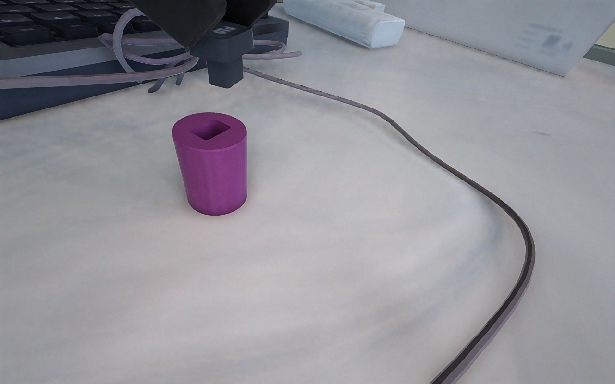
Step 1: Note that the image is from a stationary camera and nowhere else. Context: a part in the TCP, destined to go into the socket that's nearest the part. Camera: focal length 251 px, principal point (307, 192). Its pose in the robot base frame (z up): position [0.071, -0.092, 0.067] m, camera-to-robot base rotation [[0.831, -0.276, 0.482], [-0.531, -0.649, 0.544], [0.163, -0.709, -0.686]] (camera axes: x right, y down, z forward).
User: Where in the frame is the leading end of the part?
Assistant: (227, 80)

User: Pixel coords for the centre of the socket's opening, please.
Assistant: (210, 129)

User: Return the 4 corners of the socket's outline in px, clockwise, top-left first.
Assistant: (188, 131), (214, 118), (232, 127), (206, 140)

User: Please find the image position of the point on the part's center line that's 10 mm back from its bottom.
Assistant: (222, 36)

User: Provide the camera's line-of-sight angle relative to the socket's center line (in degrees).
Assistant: 59 deg

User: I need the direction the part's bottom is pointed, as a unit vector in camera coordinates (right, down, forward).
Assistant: [-0.11, 0.70, 0.71]

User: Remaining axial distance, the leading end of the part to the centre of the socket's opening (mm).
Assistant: 13.5 mm

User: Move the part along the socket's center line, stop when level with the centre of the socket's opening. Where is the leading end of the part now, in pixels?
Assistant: (229, 126)

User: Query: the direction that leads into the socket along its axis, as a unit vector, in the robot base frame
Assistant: [0.00, 0.00, -1.00]

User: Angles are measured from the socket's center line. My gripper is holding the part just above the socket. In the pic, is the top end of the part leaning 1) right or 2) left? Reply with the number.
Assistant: 2

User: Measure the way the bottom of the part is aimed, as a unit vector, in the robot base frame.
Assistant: [0.06, -0.01, -1.00]

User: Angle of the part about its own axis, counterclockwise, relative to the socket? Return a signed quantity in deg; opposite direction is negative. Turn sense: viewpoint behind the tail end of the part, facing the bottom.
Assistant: +13

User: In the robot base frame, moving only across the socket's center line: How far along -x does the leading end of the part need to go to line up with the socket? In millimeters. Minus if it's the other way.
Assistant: +5.5
